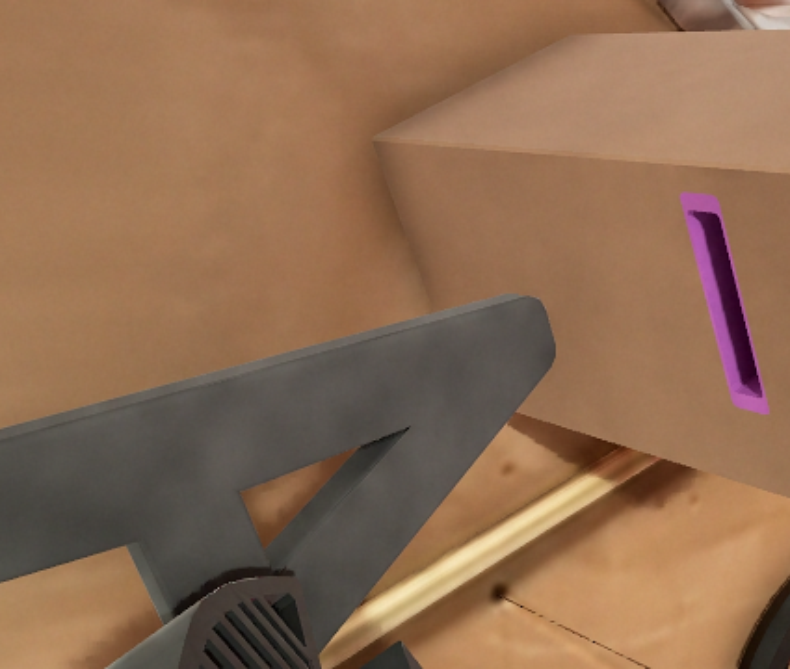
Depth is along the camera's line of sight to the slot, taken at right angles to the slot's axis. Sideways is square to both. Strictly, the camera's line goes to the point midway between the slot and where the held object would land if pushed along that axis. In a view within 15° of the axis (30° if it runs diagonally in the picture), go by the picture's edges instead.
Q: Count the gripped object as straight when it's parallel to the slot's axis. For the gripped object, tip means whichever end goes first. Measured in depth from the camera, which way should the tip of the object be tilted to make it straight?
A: Toward the camera
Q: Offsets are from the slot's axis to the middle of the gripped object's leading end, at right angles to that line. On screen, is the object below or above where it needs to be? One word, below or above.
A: above
